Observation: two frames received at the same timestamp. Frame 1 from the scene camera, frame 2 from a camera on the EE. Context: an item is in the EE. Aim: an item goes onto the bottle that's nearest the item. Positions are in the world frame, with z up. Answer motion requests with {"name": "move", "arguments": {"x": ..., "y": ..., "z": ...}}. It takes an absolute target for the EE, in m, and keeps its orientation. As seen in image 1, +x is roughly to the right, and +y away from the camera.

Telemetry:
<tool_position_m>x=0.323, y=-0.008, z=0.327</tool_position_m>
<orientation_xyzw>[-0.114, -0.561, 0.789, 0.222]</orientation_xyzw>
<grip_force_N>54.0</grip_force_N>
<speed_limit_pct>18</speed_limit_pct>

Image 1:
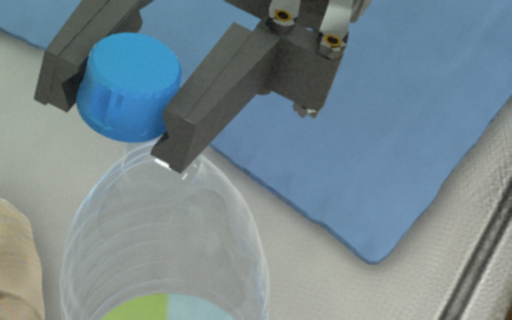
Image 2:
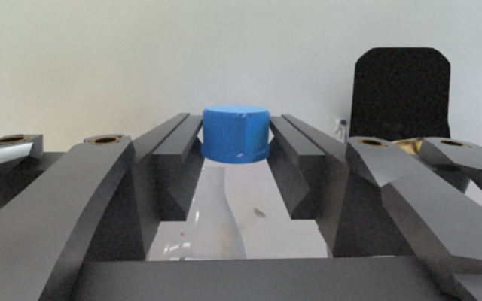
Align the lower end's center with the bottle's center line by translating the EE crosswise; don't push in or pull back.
{"name": "move", "arguments": {"x": 0.335, "y": -0.022, "z": 0.327}}
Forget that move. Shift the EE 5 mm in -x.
{"name": "move", "arguments": {"x": 0.318, "y": -0.008, "z": 0.327}}
